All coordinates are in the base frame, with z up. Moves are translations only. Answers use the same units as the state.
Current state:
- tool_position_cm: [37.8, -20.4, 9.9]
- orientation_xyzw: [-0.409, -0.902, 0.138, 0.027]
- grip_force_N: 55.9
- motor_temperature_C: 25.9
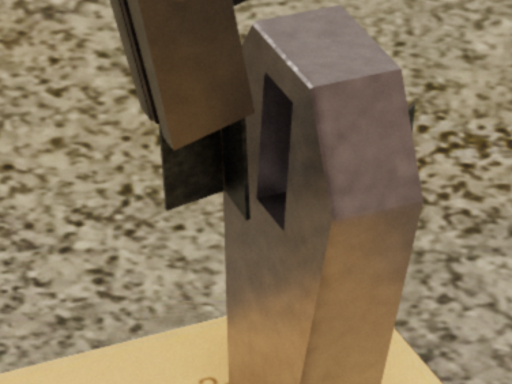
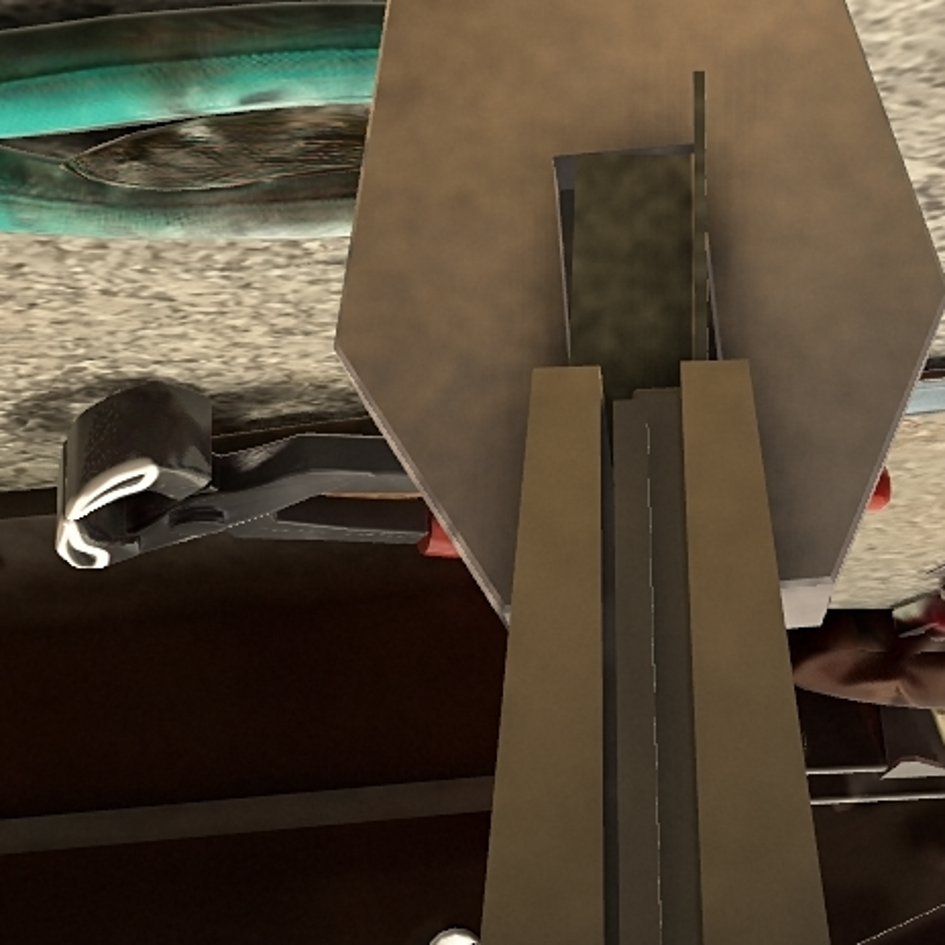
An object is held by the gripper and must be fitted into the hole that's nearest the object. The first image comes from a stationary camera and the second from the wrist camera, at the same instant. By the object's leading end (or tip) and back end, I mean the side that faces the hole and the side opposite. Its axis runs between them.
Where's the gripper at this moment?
[37.8, -20.4, 9.9]
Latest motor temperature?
25.9 C
